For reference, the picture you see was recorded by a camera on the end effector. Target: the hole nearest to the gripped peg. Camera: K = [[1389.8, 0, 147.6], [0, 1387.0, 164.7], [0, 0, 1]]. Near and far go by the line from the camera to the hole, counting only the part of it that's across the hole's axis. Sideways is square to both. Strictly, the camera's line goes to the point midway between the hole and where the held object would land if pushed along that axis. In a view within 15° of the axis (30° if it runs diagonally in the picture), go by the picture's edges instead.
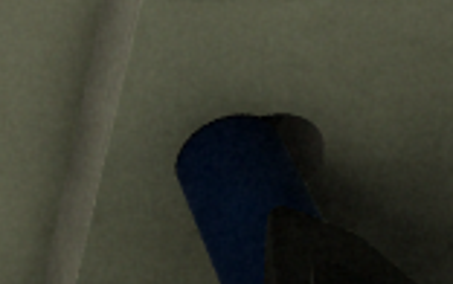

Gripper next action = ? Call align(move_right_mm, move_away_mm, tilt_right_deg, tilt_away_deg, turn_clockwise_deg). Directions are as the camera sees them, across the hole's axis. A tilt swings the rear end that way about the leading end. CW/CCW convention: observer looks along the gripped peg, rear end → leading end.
align(4.6, 4.8, -1, 0, 0)
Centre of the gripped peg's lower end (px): (228, 155)
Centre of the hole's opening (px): (266, 162)
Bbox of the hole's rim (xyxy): [208, 114, 324, 205]
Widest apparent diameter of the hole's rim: 122 px
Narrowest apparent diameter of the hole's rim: 83 px
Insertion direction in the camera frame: [-0.24, -0.66, 0.71]
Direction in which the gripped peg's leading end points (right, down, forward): [-0.25, -0.65, 0.72]
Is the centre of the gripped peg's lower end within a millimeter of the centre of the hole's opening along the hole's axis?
Yes
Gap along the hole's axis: 0.5 mm
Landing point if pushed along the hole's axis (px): (227, 153)
